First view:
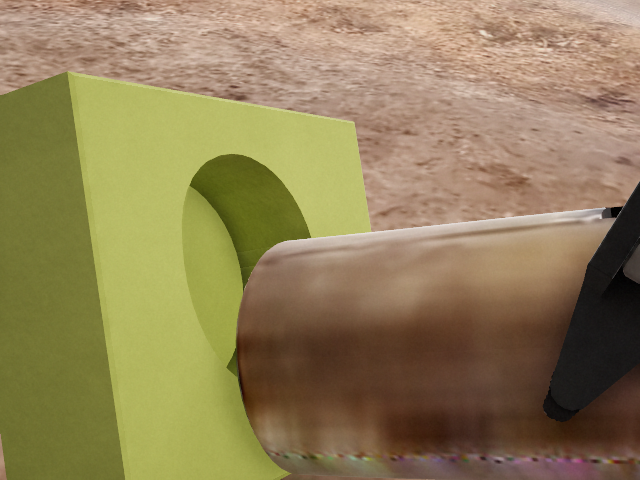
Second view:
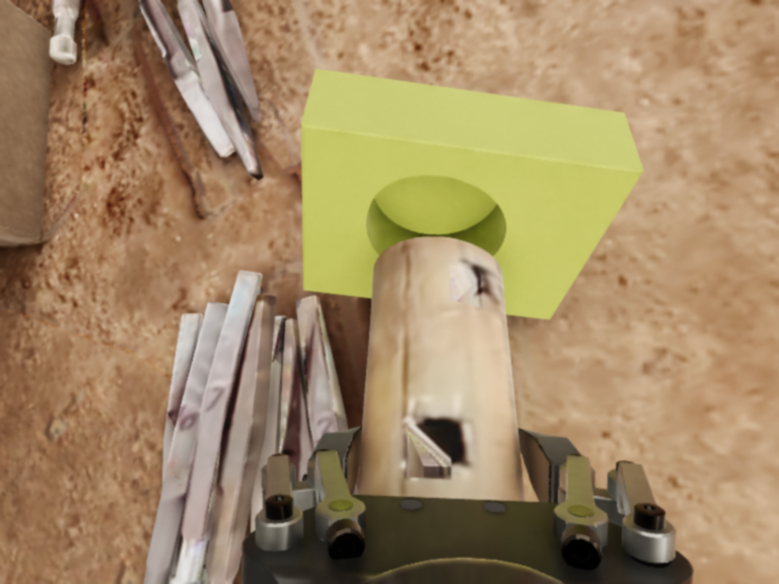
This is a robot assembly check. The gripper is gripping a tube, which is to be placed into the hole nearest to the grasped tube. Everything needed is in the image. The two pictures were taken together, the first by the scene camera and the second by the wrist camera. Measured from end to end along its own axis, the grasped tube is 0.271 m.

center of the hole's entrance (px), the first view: [256, 269]
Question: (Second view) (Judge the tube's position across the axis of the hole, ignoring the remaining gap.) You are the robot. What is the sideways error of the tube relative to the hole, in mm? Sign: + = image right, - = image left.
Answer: +1.4 mm
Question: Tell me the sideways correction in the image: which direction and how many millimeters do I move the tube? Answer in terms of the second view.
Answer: Left, 1.4 mm
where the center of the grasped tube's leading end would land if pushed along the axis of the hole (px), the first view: [281, 357]
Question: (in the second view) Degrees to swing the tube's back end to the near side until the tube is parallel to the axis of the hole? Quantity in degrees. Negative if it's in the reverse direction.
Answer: +3.8
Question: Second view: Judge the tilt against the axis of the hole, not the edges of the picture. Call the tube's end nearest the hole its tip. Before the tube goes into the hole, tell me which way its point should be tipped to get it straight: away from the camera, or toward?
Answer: Away
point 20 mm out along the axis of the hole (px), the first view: [317, 259]
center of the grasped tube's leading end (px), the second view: [434, 275]
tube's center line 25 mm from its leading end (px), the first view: [375, 354]
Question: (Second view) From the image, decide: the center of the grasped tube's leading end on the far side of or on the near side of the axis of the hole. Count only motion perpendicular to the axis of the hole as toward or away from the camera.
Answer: far side
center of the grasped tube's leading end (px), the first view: [295, 356]
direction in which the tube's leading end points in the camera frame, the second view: [0.04, -0.83, 0.55]
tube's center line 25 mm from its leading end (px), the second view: [434, 319]
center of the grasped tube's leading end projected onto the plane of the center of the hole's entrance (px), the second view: [434, 268]
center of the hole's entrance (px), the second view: [432, 231]
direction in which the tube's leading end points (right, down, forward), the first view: [-0.87, 0.09, 0.48]
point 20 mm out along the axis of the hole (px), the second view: [431, 264]
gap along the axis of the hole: 4.6 mm
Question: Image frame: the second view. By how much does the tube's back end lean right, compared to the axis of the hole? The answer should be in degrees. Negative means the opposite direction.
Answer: +1.0
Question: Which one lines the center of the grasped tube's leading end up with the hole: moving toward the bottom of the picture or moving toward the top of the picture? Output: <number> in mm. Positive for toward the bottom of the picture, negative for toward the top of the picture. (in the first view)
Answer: -25.5
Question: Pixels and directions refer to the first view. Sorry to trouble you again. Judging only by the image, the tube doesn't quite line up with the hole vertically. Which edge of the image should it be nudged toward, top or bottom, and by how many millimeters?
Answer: Top, 25.5 mm
